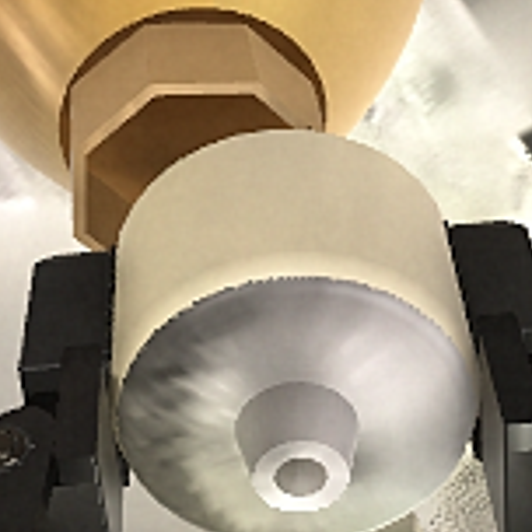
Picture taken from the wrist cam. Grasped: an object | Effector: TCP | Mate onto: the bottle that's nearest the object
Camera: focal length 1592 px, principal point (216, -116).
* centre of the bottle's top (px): (200, 191)
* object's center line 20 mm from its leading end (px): (293, 392)
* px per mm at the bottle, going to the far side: 7.1
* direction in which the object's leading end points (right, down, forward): [-0.01, -0.43, 0.90]
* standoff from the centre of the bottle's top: 10.5 mm
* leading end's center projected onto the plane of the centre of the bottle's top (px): (270, 204)
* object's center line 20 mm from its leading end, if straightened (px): (310, 392)
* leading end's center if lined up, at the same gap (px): (209, 249)

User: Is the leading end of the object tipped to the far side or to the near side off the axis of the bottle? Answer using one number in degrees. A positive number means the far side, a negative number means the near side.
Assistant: +1.2

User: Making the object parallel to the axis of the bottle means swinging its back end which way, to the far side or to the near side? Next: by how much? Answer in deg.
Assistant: 1.2° to the far side

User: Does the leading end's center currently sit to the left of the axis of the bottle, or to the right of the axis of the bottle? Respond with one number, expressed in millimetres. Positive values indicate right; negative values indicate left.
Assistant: +7.7

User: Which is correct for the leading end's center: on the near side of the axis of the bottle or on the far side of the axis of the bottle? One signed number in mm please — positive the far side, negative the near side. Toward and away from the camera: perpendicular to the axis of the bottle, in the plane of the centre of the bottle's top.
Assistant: +3.6

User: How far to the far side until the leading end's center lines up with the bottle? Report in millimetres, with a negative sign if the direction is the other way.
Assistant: -3.6

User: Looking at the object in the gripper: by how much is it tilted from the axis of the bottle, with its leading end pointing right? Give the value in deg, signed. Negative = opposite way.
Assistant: +4.8

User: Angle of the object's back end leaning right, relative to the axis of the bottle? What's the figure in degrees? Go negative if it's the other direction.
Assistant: -4.8
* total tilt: 5.0°
